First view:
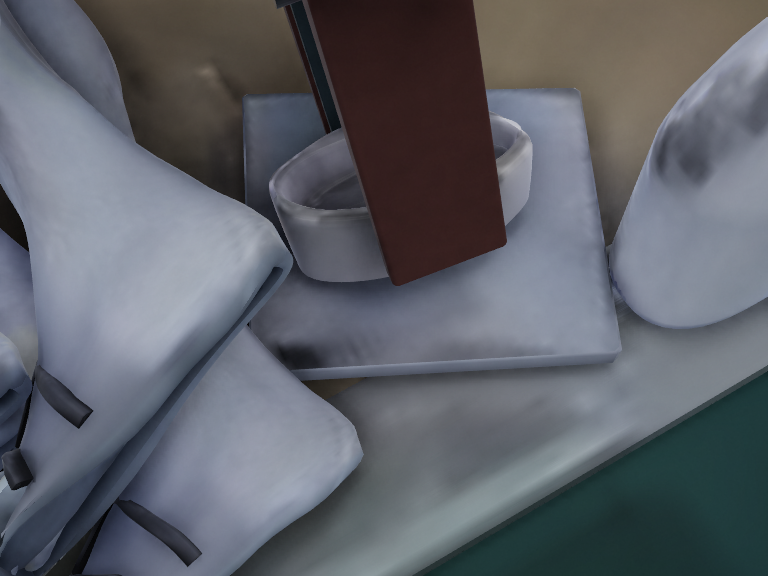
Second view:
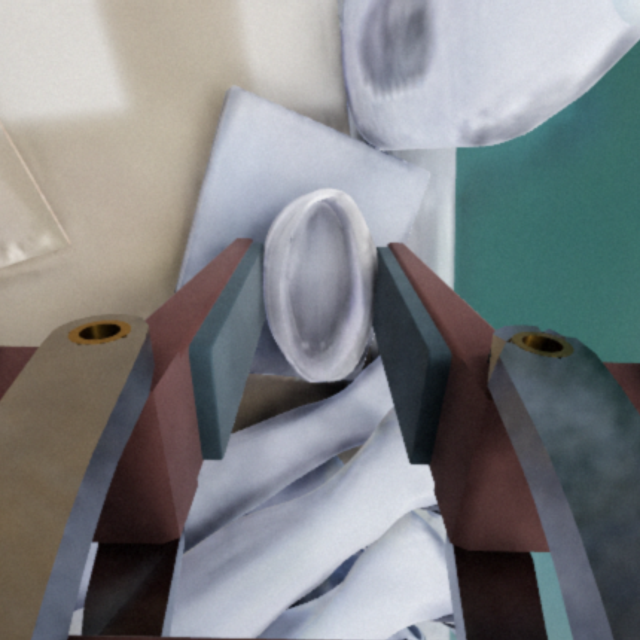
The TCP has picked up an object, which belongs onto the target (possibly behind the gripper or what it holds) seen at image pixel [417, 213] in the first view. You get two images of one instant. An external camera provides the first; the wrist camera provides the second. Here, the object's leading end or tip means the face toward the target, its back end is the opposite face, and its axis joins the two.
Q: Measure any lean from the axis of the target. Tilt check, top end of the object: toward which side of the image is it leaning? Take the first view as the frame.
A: Left
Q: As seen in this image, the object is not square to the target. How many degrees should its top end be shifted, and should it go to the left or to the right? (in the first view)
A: 5 degrees, to the right
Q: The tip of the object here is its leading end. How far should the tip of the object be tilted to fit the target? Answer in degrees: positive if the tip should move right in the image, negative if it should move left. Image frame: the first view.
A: -5°
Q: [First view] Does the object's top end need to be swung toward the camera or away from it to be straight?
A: The top end needs to be swung toward the camera.
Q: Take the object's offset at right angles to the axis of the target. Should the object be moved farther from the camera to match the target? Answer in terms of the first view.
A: Yes
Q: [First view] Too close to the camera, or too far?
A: Too close.
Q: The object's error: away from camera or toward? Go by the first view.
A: Toward the camera.
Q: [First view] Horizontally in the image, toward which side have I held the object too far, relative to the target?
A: The left.
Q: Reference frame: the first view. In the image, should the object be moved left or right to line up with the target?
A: Right
